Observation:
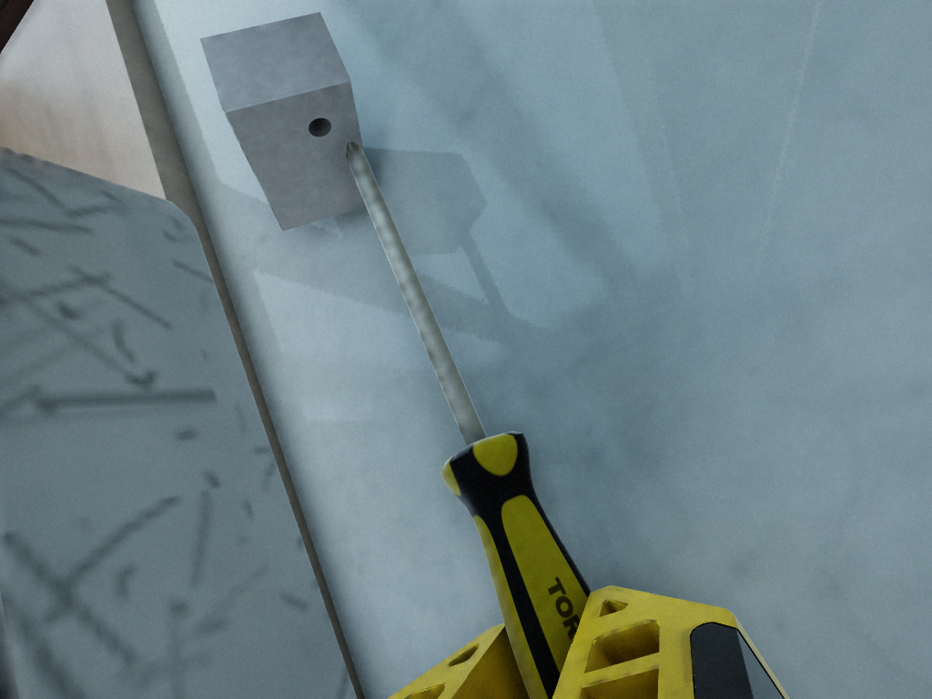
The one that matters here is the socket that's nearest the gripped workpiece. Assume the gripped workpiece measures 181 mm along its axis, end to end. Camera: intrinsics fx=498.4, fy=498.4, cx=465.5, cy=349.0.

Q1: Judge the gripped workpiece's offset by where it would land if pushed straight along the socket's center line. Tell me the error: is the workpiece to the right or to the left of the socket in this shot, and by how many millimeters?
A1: To the right, 6 millimeters
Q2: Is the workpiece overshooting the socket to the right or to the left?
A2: right
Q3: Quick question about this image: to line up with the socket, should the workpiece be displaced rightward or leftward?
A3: It should be displaced leftward.
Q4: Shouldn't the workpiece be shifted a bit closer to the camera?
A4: Yes
